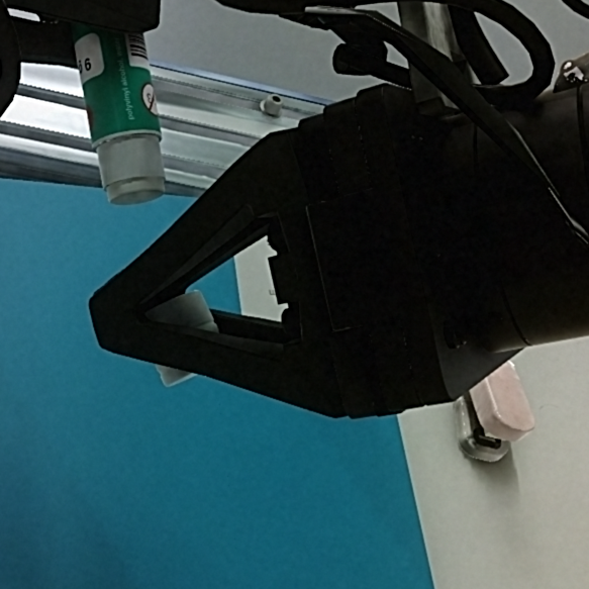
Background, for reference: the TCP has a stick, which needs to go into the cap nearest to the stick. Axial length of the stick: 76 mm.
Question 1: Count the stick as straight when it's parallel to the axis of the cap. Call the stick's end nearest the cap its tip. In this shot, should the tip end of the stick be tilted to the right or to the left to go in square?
It should be tilted to the right.
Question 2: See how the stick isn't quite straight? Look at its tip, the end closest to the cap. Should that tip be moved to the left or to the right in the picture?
Right
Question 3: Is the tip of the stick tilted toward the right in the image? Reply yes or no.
no
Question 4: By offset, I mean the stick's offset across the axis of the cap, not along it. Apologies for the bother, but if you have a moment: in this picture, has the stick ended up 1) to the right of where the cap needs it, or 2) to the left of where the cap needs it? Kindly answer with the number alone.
1
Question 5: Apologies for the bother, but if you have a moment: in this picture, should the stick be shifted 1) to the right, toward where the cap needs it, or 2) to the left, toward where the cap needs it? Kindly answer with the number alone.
2
